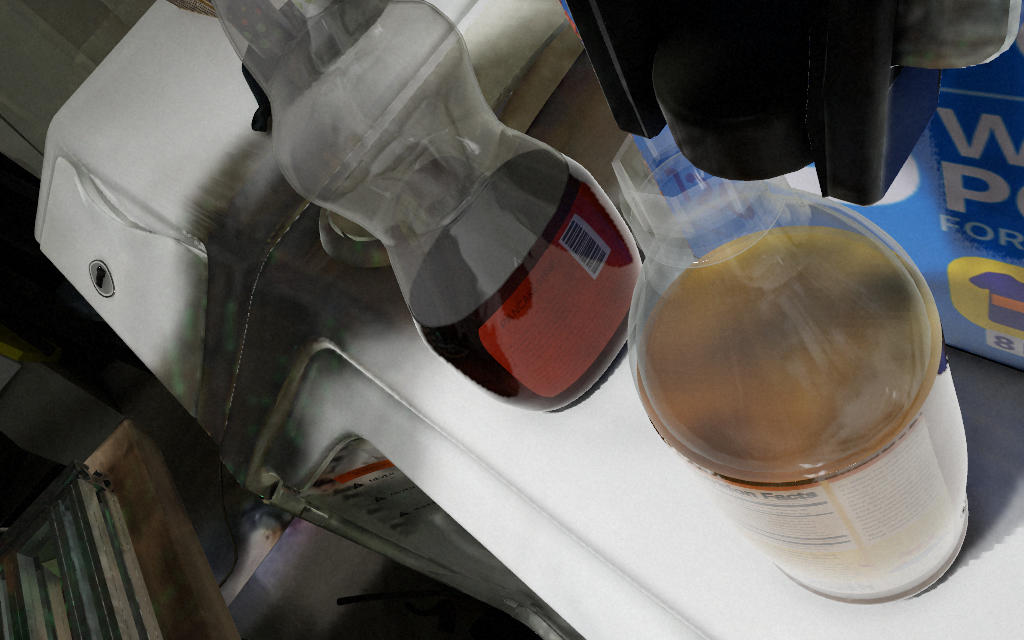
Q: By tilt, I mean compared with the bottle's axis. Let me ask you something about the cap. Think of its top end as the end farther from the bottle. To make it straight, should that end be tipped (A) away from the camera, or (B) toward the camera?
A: A

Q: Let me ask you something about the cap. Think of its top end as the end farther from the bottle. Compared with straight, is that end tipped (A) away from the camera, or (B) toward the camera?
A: B

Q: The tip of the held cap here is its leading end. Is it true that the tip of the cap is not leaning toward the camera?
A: Yes

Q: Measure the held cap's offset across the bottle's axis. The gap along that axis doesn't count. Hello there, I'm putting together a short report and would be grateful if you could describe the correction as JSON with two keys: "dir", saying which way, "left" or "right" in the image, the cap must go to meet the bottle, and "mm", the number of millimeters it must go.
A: {"dir": "left", "mm": 15.1}

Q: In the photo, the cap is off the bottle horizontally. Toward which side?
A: The right side

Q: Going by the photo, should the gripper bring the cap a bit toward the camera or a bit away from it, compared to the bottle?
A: A bit away from the camera, 3.0 mm.
